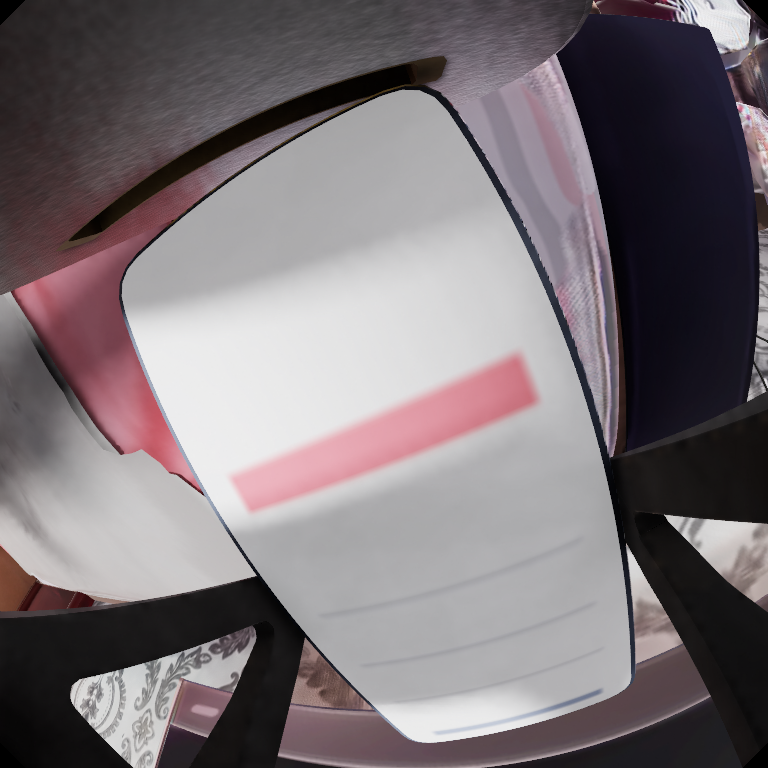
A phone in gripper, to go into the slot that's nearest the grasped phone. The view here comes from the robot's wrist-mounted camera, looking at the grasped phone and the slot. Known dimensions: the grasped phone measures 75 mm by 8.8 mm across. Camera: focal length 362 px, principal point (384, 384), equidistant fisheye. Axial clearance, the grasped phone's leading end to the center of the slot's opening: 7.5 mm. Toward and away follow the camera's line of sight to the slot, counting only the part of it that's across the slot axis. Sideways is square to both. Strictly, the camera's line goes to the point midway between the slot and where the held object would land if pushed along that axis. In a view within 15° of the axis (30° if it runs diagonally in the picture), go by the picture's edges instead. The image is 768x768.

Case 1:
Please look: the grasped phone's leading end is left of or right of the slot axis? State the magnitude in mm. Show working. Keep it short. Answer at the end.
Leading end at (247, 174), slot at (209, 151)
Gap along the axis ≈ 7.5 mm
Pushed straight in, it lands at (236, 140)
Its miss has a component of 28.4 px right
Scale that way ≈ 5.37 px/mm
Offset = 28.4 / 5.37 = 5.3 mm
Answer: 5.3 mm right
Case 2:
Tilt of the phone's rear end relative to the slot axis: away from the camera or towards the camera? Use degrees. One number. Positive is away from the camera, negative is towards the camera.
-22
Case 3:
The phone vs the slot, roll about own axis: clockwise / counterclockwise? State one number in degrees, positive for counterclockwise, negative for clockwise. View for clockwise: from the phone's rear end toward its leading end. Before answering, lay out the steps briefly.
Across its leading end, its midline runs from (130, 268) to (413, 87)
Matched to the slot, that would run from (133, 268) to (412, 85)
So it's rolled about 1° clockwise
Answer: -1
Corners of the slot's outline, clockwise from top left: (64, 243), (418, 61), (415, 84), (101, 232)
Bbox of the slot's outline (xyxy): [64, 61, 418, 243]
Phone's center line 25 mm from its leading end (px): (298, 287)
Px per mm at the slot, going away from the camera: 1.4
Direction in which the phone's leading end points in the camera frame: [-0.43, -0.90, -0.11]
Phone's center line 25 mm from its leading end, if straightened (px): (291, 292)
